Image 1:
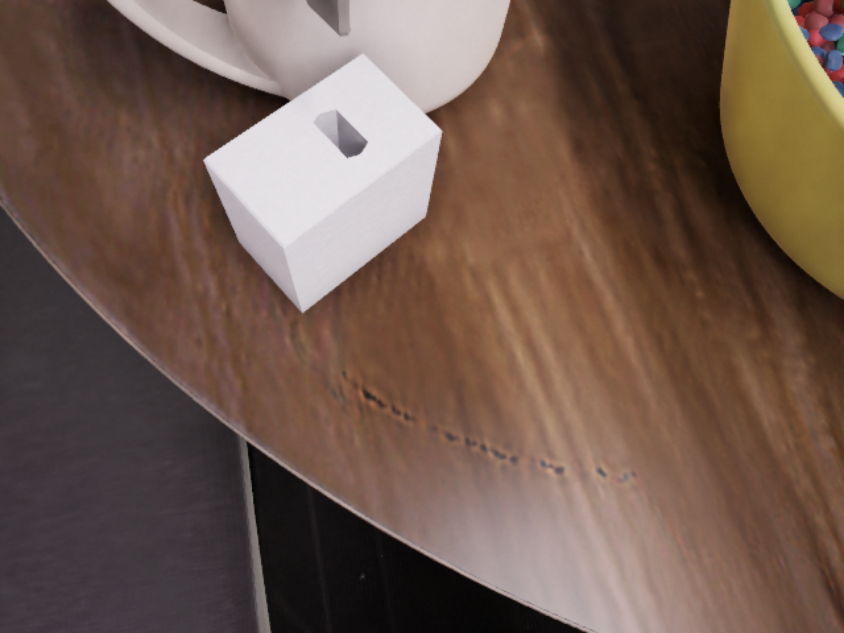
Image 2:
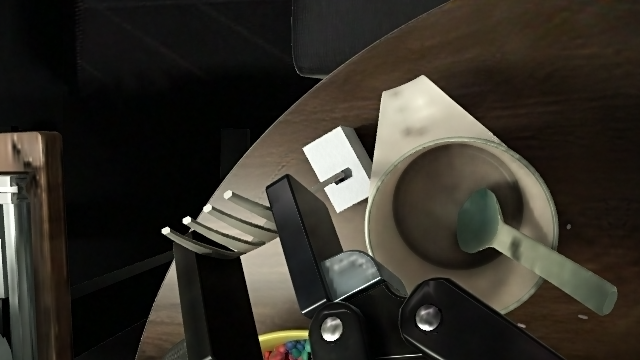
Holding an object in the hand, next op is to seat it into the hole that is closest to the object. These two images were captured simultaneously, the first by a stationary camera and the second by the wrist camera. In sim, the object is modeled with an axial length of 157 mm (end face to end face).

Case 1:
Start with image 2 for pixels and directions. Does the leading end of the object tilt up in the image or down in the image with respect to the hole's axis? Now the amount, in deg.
up, 2.9°
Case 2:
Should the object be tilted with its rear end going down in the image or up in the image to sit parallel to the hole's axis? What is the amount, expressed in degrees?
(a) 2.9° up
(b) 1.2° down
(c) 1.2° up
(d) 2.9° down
a
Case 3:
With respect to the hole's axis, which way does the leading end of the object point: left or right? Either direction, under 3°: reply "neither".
neither
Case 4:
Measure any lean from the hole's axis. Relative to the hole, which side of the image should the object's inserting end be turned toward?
Right
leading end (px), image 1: (328, 19)
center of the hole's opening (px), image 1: (341, 132)
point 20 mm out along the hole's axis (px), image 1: (336, 66)
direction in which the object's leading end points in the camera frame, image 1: [-0.12, 0.36, 0.92]
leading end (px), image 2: (336, 178)
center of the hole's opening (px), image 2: (342, 176)
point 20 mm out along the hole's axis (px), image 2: (334, 178)
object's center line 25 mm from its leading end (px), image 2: (327, 183)
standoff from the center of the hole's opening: 2.84 cm
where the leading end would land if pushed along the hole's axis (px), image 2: (347, 175)
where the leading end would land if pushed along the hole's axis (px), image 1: (336, 122)
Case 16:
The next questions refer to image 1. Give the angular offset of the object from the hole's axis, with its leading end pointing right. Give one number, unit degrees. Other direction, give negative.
-2.6
